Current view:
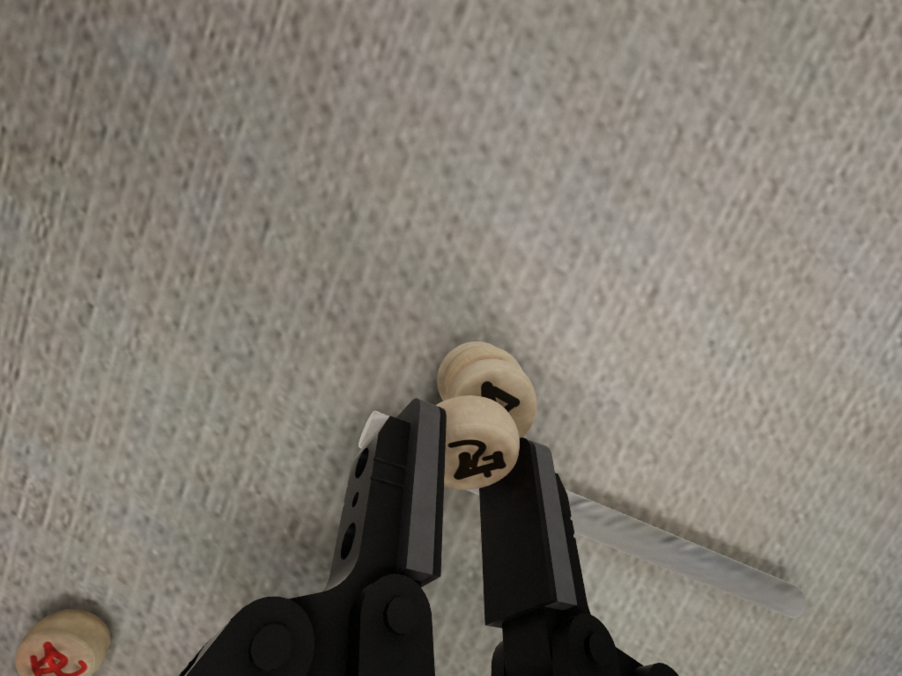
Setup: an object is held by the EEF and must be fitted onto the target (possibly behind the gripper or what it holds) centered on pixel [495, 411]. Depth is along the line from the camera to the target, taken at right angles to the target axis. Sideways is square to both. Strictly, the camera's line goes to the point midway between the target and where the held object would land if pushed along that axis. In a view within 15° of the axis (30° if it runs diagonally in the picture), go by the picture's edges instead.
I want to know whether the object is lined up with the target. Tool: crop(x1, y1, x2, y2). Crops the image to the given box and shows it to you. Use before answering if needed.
crop(340, 280, 640, 580)
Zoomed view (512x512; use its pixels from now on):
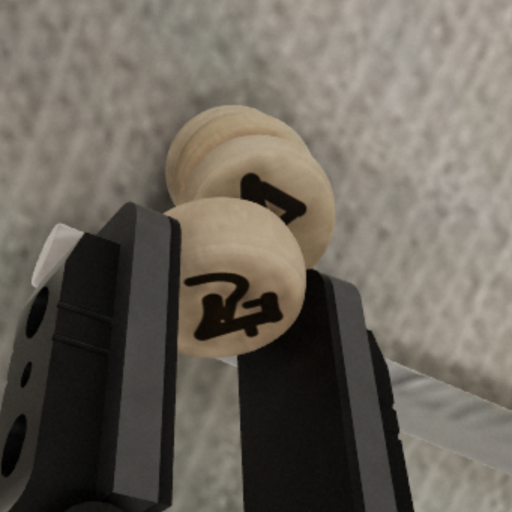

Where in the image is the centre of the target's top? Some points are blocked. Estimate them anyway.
[264, 224]

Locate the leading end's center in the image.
[213, 250]

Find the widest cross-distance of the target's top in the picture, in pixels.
148

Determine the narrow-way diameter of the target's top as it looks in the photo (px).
136

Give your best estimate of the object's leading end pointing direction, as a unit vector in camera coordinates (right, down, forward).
[-0.07, -0.59, 0.80]

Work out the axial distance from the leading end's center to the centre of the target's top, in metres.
0.0055

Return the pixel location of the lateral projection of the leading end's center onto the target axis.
[272, 238]

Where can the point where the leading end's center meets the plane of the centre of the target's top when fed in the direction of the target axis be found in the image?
[208, 235]

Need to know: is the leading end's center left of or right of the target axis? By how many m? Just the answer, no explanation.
0.0087 m left

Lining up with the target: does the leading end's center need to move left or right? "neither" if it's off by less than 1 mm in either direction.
Right

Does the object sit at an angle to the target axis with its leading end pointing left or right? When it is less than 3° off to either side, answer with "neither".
Right

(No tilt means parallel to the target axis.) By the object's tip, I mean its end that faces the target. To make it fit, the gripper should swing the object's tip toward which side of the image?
Left

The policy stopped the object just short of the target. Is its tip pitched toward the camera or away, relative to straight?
Its tip is pitched toward the camera.

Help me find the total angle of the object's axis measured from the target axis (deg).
24
